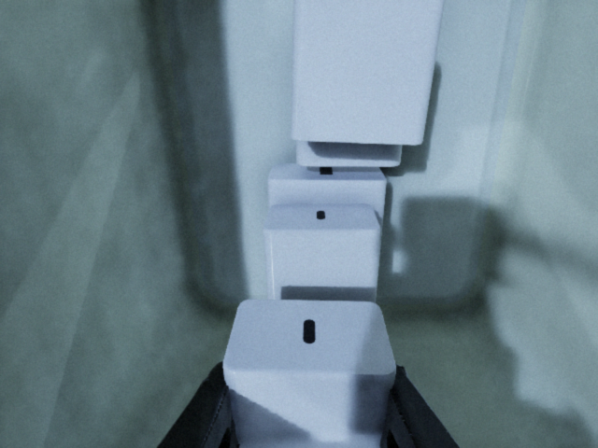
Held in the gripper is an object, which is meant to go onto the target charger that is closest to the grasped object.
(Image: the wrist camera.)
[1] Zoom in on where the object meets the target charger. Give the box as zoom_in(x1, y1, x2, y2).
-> zoom_in(90, 78, 460, 448)
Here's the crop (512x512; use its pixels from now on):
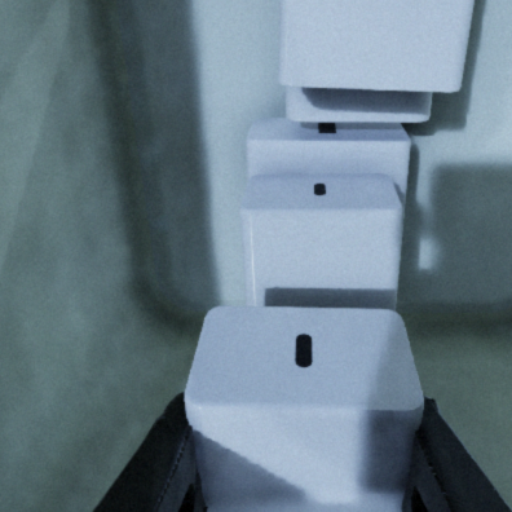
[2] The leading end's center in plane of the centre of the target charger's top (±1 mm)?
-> No
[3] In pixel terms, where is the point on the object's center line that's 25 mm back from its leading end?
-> (301, 489)
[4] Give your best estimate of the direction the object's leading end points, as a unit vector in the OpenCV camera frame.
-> [0.03, -0.44, 0.90]
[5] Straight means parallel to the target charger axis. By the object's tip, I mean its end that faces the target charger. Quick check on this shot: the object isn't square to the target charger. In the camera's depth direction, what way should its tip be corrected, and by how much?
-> Away from the camera, 3°
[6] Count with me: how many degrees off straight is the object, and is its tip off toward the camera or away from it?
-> 3 degrees, toward the camera.
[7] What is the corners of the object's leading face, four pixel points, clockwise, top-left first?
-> (210, 303), (397, 307), (380, 449), (222, 445)
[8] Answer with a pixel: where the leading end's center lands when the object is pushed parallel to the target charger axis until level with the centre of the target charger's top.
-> (304, 317)
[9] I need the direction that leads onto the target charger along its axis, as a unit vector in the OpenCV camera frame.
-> [0.04, -0.39, 0.92]
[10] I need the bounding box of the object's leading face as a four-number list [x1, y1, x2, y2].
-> [210, 303, 397, 449]
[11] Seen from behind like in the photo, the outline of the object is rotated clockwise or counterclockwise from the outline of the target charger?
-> clockwise
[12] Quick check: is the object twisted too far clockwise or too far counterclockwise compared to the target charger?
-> clockwise
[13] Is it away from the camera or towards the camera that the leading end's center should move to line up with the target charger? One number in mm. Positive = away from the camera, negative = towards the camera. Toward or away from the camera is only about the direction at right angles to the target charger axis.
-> -9.8
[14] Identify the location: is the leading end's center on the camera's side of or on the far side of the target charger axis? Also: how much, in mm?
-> Far side, 9.8 mm
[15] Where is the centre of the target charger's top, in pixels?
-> (320, 286)
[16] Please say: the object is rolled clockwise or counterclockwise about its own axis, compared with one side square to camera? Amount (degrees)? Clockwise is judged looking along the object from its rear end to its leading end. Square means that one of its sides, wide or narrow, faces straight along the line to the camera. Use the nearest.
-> Clockwise, 1 degree
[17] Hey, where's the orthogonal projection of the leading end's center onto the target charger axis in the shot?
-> (321, 346)
